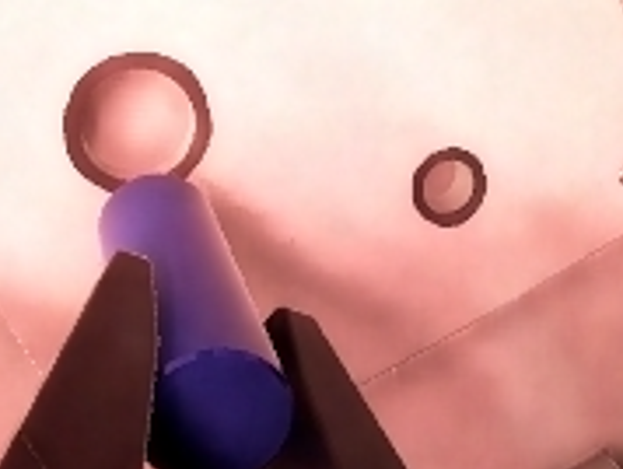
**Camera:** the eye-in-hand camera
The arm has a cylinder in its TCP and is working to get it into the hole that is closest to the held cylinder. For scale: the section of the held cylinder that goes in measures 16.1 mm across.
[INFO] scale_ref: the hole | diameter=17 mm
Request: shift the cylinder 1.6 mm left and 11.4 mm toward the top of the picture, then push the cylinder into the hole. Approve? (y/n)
No. Tilt the cylinder's back end 2 deg left and 5 deg toward the top of the picture, pivoting on its leading end. Then make that move, and push it straight in.

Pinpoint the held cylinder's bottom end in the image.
[156, 226]

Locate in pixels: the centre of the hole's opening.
[137, 126]

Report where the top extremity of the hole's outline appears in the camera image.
[136, 68]

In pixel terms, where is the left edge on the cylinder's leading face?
[97, 230]

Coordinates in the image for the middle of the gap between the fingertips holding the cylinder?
[181, 306]

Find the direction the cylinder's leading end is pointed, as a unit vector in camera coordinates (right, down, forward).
[-0.17, -0.35, 0.92]

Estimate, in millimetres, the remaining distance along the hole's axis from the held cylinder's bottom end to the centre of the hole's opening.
Hard to tell when looking along the axis: roughly 2 to 19 mm. A look from the side would settle it.

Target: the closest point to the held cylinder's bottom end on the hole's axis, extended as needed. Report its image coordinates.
[142, 146]

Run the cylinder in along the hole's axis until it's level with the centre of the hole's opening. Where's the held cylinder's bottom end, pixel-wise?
[149, 200]
